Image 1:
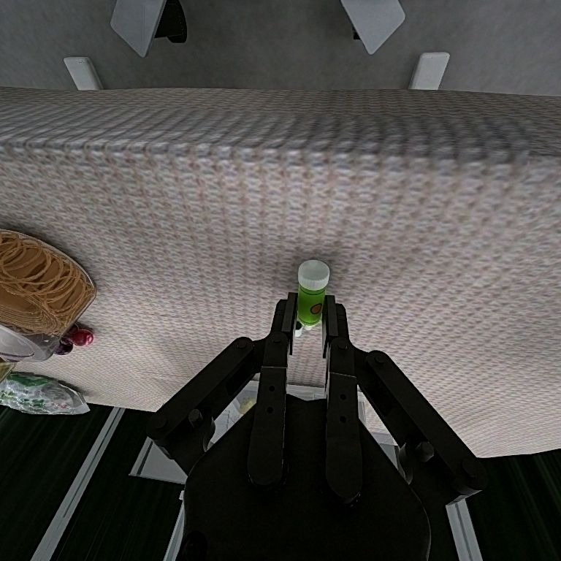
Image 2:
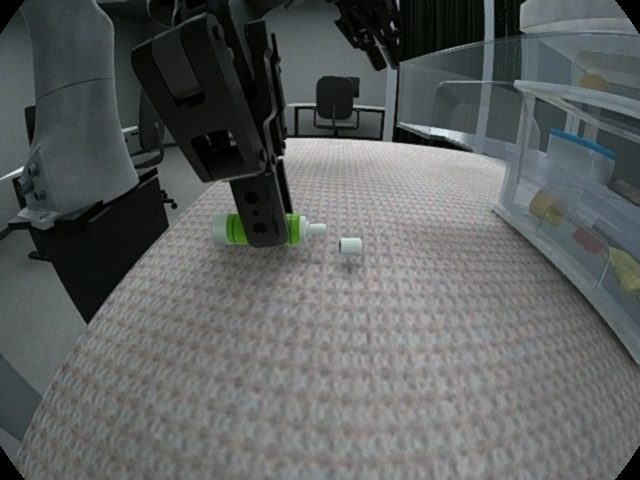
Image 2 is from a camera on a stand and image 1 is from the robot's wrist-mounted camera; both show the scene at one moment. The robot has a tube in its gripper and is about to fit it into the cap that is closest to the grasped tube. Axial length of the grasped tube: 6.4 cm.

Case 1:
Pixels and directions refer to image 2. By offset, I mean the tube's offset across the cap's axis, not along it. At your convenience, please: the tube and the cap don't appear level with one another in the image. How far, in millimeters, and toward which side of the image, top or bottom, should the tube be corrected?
Toward the bottom, 9.3 mm
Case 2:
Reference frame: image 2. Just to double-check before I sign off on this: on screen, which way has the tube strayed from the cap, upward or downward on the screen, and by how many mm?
Upward, 9.3 mm
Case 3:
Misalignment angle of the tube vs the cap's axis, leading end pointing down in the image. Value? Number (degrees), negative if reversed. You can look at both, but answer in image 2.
0
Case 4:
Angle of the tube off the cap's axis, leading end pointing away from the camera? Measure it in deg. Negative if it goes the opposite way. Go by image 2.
-1
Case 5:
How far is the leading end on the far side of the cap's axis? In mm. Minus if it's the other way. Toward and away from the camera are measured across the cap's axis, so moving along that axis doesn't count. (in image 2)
5.3
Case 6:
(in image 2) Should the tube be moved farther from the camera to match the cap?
No
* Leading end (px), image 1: [308, 326]
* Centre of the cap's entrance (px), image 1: [296, 325]
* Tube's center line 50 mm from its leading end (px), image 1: [312, 285]
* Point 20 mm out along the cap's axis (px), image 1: [297, 311]
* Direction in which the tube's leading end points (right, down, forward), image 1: [0.03, 0.68, 0.73]
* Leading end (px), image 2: [325, 229]
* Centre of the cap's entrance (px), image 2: [340, 246]
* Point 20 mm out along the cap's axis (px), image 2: [303, 246]
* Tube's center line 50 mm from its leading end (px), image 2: [238, 228]
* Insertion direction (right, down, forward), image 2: [1.00, 0.01, 0.02]
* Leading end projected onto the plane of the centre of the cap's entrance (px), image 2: [339, 229]
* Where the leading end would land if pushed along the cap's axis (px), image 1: [307, 332]
